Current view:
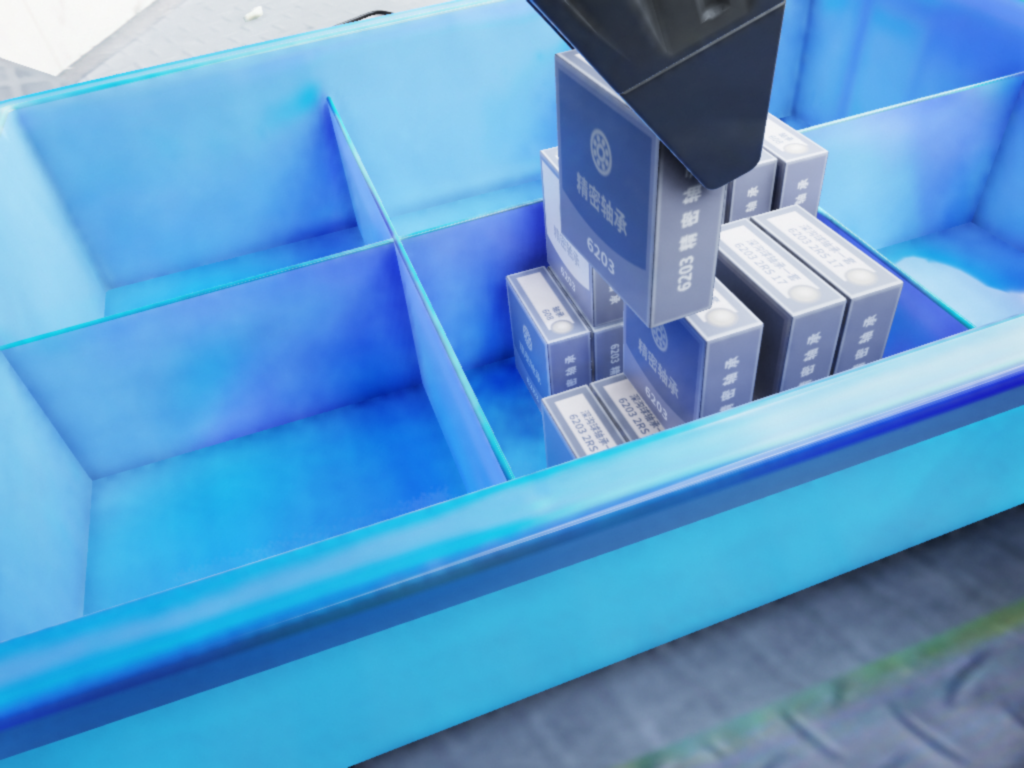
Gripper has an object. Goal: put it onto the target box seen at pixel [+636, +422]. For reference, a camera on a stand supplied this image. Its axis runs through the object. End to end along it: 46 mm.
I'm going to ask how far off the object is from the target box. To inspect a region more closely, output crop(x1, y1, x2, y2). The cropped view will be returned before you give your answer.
crop(290, 20, 910, 640)
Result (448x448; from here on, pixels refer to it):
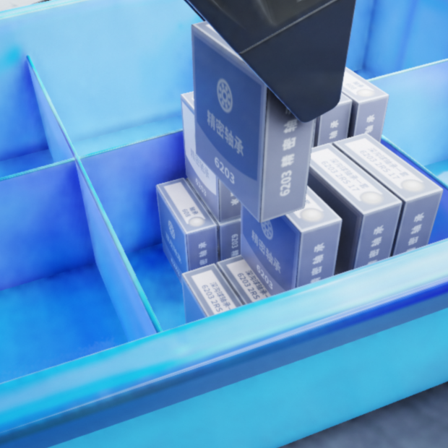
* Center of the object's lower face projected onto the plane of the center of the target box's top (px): (244, 303)
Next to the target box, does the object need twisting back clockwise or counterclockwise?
clockwise
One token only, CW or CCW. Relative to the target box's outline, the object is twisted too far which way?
CCW
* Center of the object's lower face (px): (246, 179)
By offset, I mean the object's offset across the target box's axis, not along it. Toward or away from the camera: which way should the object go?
Away from the camera
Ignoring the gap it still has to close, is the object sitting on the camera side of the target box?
Yes
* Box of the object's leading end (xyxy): [195, 142, 305, 224]
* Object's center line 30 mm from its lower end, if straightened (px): (247, 94)
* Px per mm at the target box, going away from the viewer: 1.7
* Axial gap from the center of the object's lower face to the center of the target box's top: 58.9 mm
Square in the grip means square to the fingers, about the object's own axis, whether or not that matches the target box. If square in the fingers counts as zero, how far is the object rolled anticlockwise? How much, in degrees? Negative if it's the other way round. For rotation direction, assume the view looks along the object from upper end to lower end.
7
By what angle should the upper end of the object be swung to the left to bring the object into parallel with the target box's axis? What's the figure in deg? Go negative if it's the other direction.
1
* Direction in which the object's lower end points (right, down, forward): [0.07, 0.74, 0.67]
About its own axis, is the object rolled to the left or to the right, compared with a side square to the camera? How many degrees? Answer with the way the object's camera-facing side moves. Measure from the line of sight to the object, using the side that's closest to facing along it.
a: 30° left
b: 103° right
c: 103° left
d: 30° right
d
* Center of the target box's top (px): (250, 291)
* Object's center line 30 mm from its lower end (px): (248, 94)
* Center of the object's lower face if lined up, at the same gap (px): (252, 167)
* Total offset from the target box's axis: 7.5 mm
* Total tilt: 1°
